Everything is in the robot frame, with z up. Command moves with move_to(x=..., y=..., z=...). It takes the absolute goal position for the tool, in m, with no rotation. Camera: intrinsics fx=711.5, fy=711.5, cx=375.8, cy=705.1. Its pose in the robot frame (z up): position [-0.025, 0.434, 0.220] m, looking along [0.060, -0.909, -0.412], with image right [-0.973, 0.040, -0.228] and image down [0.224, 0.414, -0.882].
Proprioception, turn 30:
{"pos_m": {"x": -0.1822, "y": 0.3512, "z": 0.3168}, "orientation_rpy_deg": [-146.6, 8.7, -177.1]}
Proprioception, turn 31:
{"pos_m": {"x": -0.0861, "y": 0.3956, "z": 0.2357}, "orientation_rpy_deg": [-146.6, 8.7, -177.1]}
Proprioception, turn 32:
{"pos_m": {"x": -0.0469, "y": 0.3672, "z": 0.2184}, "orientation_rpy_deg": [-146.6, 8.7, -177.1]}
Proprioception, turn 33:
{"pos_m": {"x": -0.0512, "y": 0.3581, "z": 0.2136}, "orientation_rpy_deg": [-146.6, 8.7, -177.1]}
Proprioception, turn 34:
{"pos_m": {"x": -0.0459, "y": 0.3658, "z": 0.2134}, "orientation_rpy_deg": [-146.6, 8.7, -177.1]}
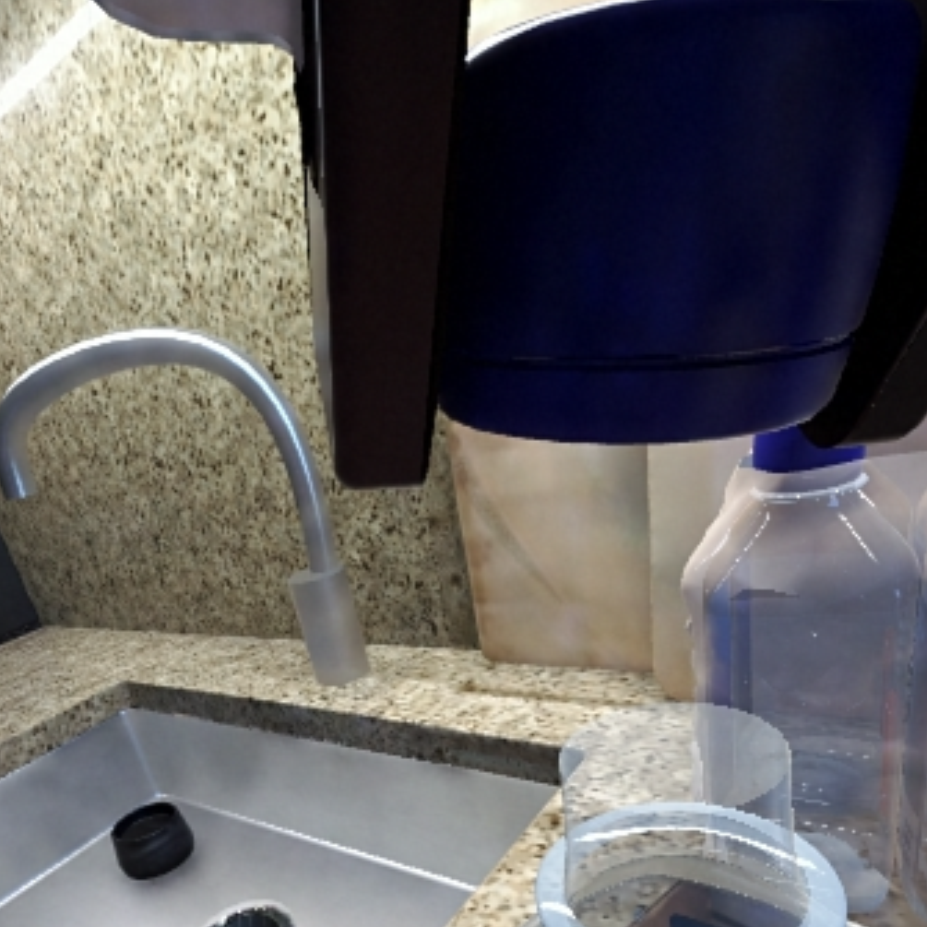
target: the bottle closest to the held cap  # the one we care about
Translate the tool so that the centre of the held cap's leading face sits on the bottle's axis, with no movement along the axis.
move_to(x=-0.0492, y=0.3626, z=0.2134)
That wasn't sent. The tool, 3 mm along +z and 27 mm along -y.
move_to(x=-0.0459, y=0.3388, z=0.2164)
